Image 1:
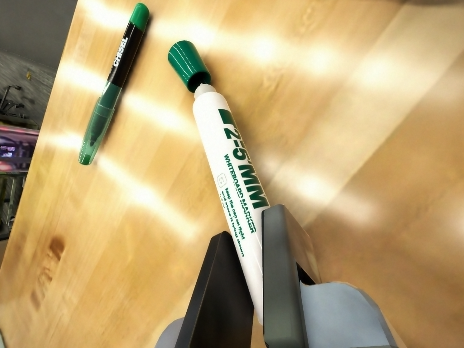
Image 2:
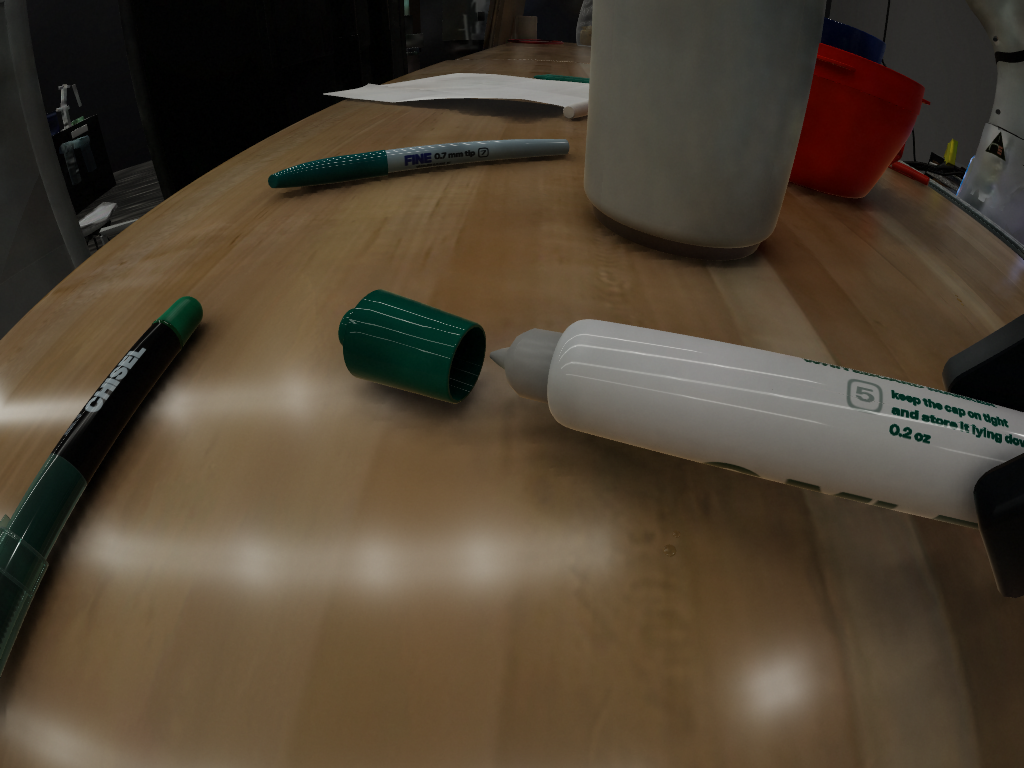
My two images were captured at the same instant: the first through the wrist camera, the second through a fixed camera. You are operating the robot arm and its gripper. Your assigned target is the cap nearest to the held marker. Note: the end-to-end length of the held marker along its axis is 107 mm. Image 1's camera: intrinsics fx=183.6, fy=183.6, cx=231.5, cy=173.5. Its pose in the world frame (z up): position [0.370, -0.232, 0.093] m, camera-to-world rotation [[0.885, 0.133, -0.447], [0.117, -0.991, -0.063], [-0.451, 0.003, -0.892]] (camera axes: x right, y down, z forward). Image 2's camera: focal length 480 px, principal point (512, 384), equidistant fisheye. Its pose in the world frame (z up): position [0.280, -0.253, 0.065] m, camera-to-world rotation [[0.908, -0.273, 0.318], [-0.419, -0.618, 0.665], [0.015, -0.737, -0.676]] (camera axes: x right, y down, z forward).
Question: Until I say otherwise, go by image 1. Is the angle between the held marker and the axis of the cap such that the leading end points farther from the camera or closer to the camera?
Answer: Farther
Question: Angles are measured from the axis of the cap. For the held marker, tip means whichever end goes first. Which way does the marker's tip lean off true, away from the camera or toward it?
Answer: Away
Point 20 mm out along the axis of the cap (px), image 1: (216, 109)
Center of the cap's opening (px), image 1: (199, 82)
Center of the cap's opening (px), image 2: (468, 364)
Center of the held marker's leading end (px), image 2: (491, 355)
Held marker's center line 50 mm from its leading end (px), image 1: (230, 163)
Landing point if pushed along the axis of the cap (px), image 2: (470, 348)
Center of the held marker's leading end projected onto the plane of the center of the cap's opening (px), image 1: (198, 78)
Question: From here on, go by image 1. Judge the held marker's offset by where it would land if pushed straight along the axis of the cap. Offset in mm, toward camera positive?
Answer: 2.8 mm
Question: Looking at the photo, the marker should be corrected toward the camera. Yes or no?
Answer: No
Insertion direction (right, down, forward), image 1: [-0.49, -0.83, 0.25]
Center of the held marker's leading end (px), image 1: (201, 84)
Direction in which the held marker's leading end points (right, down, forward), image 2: [-0.85, -0.20, 0.49]
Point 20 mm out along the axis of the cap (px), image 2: (573, 396)
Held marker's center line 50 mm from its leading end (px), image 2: (789, 419)
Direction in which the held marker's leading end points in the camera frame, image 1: [-0.31, -0.87, 0.37]
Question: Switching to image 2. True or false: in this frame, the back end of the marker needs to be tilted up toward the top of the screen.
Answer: False
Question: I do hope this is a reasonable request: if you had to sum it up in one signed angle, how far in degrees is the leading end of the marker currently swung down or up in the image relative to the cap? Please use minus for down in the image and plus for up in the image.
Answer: -4°
